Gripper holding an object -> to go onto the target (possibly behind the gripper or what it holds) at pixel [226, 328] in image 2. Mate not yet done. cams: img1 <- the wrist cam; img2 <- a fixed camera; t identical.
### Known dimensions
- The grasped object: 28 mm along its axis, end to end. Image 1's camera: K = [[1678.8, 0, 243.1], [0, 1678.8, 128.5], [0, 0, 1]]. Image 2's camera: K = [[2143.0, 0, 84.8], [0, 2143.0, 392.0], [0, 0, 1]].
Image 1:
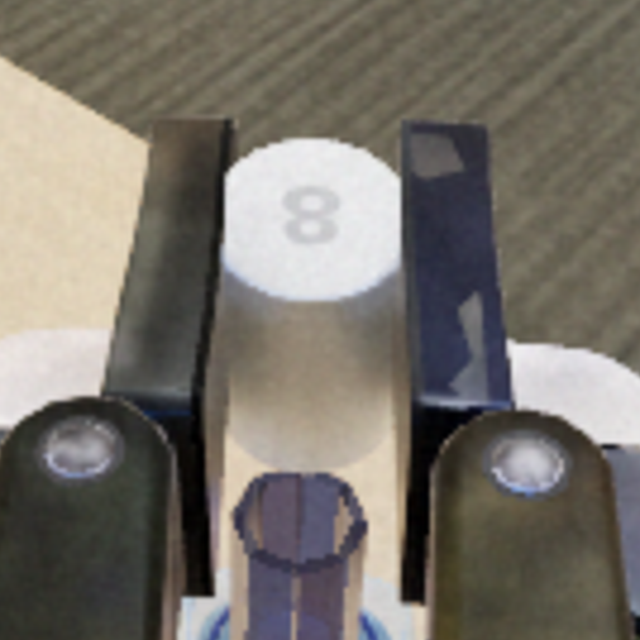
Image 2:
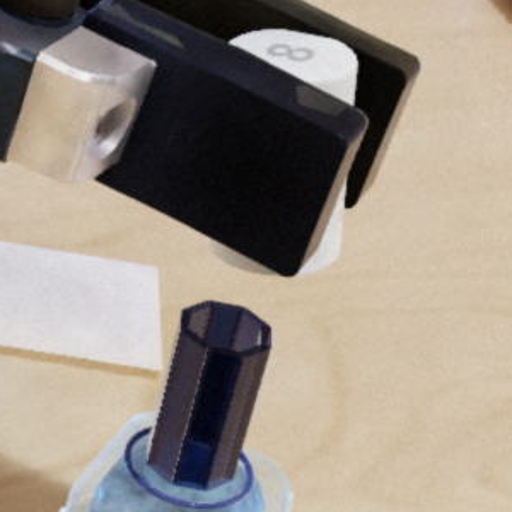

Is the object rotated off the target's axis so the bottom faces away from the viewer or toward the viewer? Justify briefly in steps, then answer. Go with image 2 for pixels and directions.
Bottom at [272, 245]
20 mm back along its center line: [285, 107]
If it were straight, that would be at [309, 115]
The difference has a component of 3.6 px away from the viewer
At about 3.56 px/mm, that's 3.6 / 3.56 = 1.0 mm
Its top leans asin(1.0 / 20) = 3° that way, so its bottom points toward the viewer
=> toward
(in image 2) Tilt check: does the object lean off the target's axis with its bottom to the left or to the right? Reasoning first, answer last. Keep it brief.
Bottom at [272, 245]
20 mm back along its center line: [285, 107]
If it were straight, that would be at [309, 115]
The difference has a component of 24.7 px to the left
At about 7.8 px/mm, that's 24.7 / 7.8 = 3.2 mm
Its top leans asin(3.2 / 20) = 9° that way, so its bottom points to the right
=> right
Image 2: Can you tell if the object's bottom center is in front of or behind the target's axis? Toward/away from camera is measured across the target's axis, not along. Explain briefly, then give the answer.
Image 2: bottom at [272, 245], target at [226, 328]
Image 1: bottom at [307, 390], target at [299, 517]
Let g be the gap along the axis, d the offset away from image 2's camera, and s the offset to the right in image 2
s ≈ 3.1 mm
In image 2 it looks 12.3 mm out along the axis: 0.84 g + 0.54 d = 12.3
In image 1 it looks 0.4 mm across the axis (right is positive): -0.97 d - 0.24 s = 0.4
Solving: g = 15.4 mm, d = -1.2 mm
=> in front
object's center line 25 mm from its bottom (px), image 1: [311, 233]
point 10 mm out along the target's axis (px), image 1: [301, 453]
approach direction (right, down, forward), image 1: [0.00, 0.76, 0.65]
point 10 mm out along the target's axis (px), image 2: [242, 268]
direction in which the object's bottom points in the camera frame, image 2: [-0.04, 0.85, 0.52]
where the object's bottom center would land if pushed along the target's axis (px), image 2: [247, 338]
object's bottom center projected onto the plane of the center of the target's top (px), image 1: [303, 491]
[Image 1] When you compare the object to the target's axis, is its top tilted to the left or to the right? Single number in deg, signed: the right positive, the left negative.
-1
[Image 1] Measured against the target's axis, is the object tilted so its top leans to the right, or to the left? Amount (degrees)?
left, 1°
